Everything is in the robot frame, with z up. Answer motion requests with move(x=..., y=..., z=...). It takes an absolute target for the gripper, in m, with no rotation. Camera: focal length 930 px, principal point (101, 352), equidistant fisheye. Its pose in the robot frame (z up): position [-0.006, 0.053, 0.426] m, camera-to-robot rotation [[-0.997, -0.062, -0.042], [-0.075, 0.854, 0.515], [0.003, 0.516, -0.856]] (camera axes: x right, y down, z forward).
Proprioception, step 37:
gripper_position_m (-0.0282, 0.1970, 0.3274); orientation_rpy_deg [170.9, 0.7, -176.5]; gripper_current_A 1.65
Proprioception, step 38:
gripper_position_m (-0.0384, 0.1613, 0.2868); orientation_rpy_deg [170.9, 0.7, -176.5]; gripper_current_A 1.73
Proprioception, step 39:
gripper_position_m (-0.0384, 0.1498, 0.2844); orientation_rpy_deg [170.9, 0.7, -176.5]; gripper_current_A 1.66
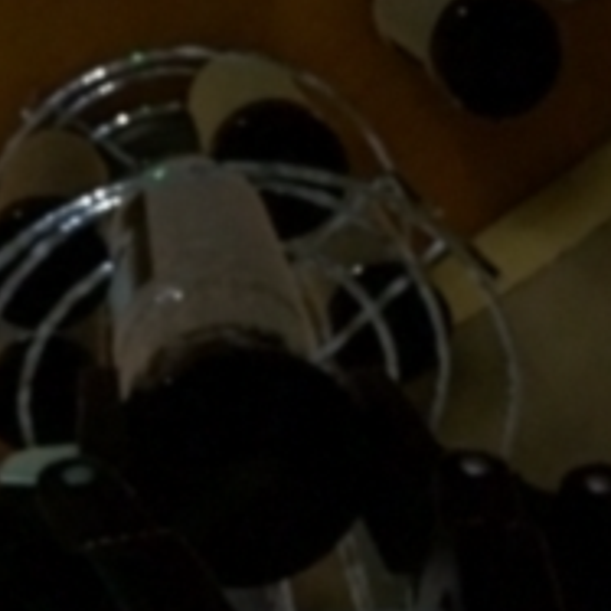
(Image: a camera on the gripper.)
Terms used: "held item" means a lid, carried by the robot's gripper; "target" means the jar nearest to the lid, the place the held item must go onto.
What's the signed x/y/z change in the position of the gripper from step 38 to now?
(0.0000, -0.0115, -0.0024)
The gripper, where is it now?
(-0.0384, 0.1498, 0.2844)
